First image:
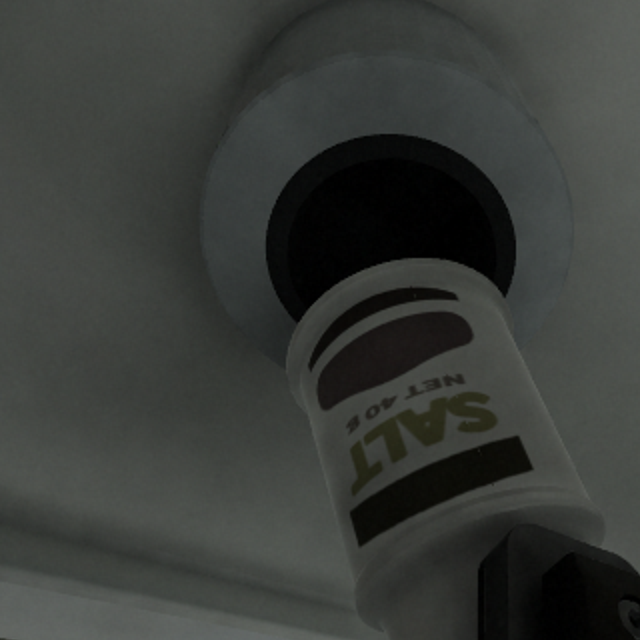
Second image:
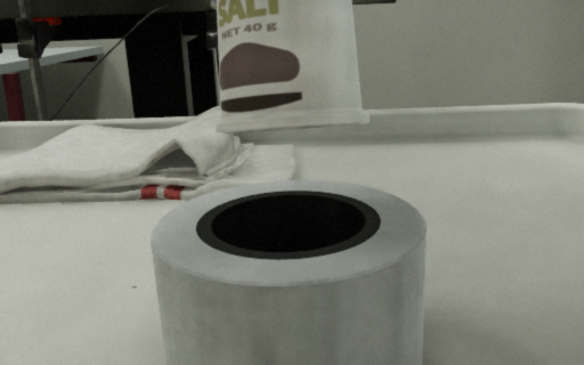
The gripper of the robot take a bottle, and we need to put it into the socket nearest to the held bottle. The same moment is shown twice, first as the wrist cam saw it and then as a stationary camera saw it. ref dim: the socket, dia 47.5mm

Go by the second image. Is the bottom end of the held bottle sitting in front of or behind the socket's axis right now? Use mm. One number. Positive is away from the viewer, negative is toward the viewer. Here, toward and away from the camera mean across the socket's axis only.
2
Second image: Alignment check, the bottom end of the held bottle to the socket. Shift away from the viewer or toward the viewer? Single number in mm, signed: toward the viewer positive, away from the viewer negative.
2
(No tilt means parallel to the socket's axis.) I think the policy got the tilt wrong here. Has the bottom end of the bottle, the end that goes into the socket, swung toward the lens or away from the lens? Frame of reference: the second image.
toward
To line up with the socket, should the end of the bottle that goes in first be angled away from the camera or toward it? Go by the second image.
away
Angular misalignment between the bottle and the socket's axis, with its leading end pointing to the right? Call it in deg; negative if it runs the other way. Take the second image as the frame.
2
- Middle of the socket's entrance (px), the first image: (394, 266)
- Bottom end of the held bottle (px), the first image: (403, 355)
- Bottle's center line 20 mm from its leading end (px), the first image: (431, 430)
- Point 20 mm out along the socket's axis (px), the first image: (397, 317)
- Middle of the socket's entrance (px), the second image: (288, 219)
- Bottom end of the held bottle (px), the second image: (292, 128)
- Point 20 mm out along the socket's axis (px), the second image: (285, 157)
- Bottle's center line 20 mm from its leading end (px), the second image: (287, 60)
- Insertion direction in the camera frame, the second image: [0.04, 0.95, 0.30]
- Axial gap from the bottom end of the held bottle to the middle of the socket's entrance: 28 mm
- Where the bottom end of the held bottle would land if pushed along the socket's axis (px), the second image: (296, 216)
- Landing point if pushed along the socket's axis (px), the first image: (397, 279)
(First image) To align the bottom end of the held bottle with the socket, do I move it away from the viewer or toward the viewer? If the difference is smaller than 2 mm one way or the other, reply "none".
Toward
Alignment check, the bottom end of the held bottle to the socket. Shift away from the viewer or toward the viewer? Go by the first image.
Toward
